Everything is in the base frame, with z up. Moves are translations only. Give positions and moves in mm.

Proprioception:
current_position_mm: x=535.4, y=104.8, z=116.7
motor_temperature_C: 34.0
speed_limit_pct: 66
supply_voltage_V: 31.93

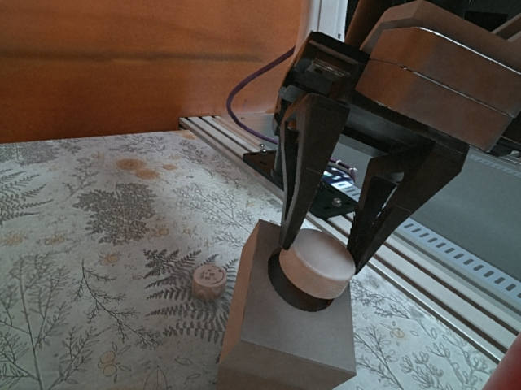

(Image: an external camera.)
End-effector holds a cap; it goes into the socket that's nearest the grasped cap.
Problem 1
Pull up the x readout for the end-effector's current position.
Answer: 535.4
